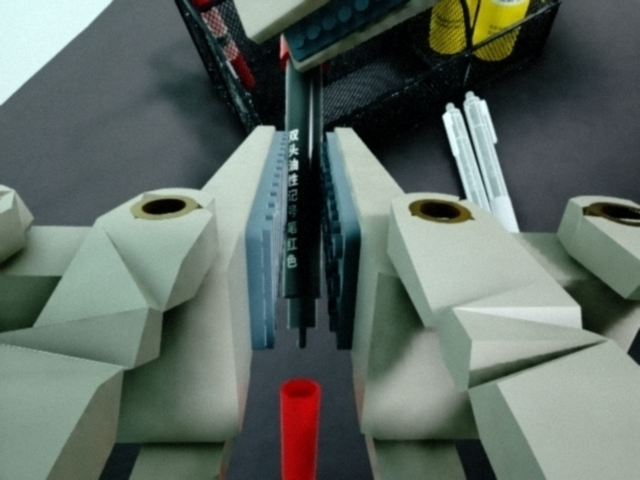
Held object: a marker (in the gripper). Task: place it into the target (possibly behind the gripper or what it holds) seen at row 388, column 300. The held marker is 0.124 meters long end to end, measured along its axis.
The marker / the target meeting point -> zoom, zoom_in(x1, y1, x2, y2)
zoom_in(160, 190, 450, 480)
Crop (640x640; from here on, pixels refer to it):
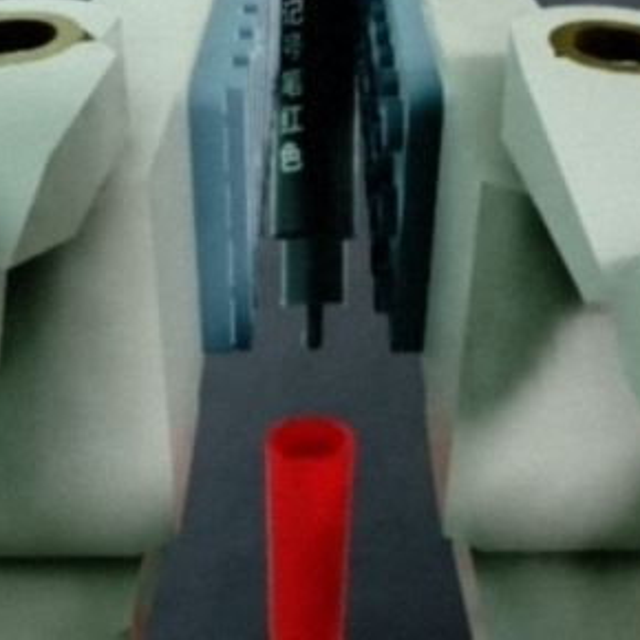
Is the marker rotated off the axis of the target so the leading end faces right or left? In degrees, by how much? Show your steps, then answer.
Leading end at (313, 351)
30 mm back along its center line: (315, 71)
If it were straight, that would be at (318, 57)
The difference has a component of 2.6 px left
At about 9.64 px/mm, that's 2.6 / 9.64 = 0.3 mm
Its back end leans asin(0.3 / 30) = 1° that way, so its leading end points right
Final answer: right, 1 deg
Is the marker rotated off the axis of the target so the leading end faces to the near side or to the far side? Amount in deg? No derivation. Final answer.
near side, 25 deg
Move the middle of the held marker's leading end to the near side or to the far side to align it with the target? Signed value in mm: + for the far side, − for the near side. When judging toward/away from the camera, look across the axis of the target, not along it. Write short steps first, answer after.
Leading end at (313, 351), target at (309, 438)
Gap along the axis ≈ 12.9 mm
Pushed straight in, it lands at (311, 468)
Its miss has a component of 29.5 px to the near side
Scale that way ≈ 4.93 px/mm
Offset = 29.5 / 4.93 = 6.0 mm
Final answer: +6.0
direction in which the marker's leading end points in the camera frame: [0.00, 0.96, -0.27]
